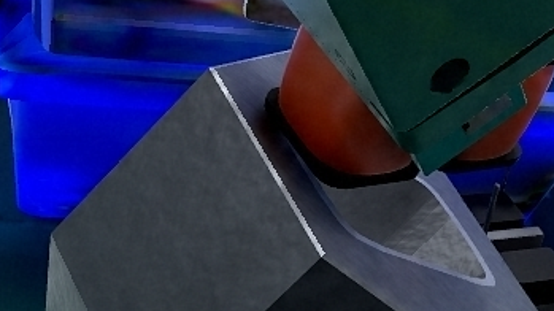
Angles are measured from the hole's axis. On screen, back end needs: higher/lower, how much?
Lower, 18°
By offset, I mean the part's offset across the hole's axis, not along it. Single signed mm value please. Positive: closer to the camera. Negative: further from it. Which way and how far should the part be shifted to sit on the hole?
-2.2
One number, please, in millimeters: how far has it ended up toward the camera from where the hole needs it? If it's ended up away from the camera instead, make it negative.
+2.2 mm
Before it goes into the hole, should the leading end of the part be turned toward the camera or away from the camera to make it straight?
toward
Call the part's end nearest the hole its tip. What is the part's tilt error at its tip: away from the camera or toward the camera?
The tip is off by 20° away from the camera.
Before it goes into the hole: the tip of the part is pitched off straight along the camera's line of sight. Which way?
Away from the lens
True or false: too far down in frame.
False
